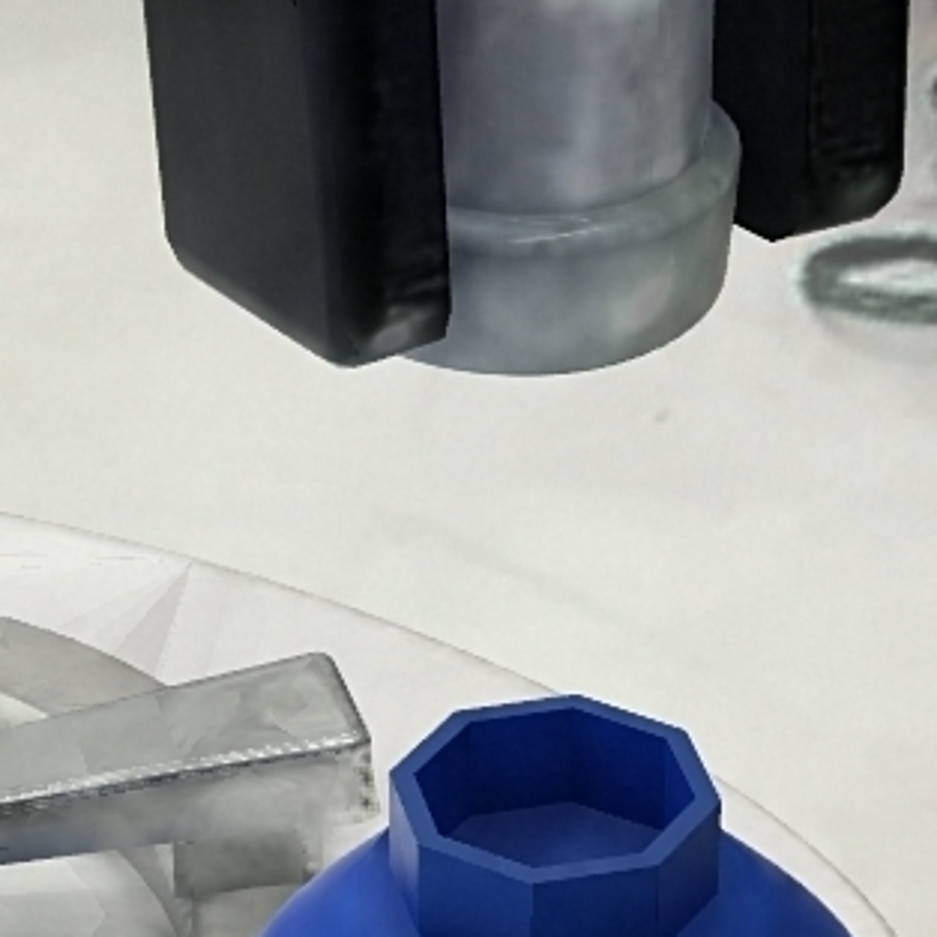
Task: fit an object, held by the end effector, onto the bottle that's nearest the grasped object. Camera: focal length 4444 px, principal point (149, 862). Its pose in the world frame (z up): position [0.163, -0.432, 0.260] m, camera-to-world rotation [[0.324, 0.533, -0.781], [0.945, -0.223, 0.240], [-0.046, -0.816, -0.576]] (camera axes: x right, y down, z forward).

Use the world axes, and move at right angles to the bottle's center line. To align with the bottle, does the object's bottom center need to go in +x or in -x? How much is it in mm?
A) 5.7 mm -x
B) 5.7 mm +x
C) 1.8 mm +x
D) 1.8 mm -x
B
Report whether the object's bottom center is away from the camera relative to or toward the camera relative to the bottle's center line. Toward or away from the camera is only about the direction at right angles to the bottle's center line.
Away
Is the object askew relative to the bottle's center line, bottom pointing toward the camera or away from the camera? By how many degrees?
Away, 5.4 degrees
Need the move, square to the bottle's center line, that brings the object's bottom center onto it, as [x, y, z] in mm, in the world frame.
[5.7, 0.8, 0.0]
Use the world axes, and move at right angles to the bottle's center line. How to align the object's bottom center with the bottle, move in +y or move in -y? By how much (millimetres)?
+y, 0.8 mm
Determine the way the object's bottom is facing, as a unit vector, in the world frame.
[-0.12, -0.03, -0.99]
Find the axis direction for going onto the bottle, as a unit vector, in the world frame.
[0.00, 0.00, -1.00]
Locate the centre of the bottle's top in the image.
(553, 784)
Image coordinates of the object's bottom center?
(503, 259)
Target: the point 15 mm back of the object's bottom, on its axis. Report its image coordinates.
(525, 23)
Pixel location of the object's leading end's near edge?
(500, 386)
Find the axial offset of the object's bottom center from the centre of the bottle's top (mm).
32.1 mm
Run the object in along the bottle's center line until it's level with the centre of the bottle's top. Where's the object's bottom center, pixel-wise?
(503, 737)
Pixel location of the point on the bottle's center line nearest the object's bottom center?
(557, 301)
